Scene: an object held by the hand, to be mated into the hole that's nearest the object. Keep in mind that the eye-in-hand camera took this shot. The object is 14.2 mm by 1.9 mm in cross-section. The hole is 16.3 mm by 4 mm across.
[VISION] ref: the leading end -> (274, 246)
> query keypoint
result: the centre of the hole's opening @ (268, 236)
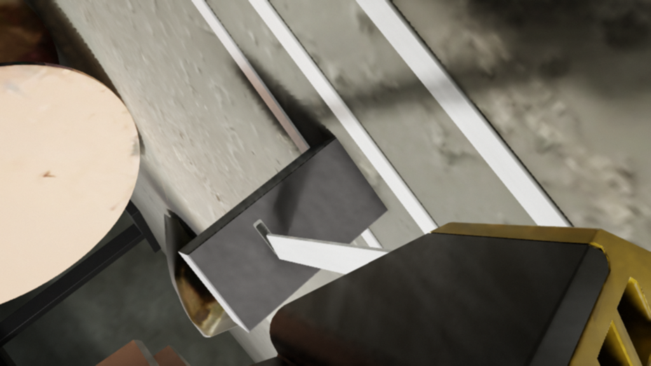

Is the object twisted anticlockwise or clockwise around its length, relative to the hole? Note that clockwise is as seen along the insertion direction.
clockwise

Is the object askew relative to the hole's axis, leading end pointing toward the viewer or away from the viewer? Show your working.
If it were straight, the object would be seen about 16° from end-on
It's seen about 21° from end-on
Its back end leans 21 - 16 = 5° away from the viewer, so its leading end points toward the viewer
Answer: toward

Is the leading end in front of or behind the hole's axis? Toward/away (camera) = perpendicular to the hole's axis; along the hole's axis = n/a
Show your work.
Leading end at (274, 246), hole at (268, 236)
Gap along the axis ≈ 4.2 mm
Pushed straight in, it lands at (272, 245)
Its miss has a component of 5.1 px away from the viewer
Scale that way ≈ 1.92 px/mm
Offset = 5.1 / 1.92 = 2.7 mm
Answer: behind

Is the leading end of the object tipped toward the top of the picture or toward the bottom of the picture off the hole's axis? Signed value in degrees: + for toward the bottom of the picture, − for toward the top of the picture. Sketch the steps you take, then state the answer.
Leading end at (274, 246)
50 mm back along its center line: (317, 254)
If it were straight, that would be at (307, 251)
The difference has a component of 1.5 px toward the bottom of the picture
At about 2.4 px/mm, that's 1.5 / 2.4 = 0.6 mm
Its back end leans asin(0.6 / 50) = 1° that way, so its leading end points toward the top of the picture
Answer: -1

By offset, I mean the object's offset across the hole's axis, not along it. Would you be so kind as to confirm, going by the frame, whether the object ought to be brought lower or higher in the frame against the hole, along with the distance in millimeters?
Higher, 4.2 mm

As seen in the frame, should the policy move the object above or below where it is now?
Above
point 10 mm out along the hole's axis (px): (273, 237)
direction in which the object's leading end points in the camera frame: [-0.44, 0.03, 0.90]
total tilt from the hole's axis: 5 deg
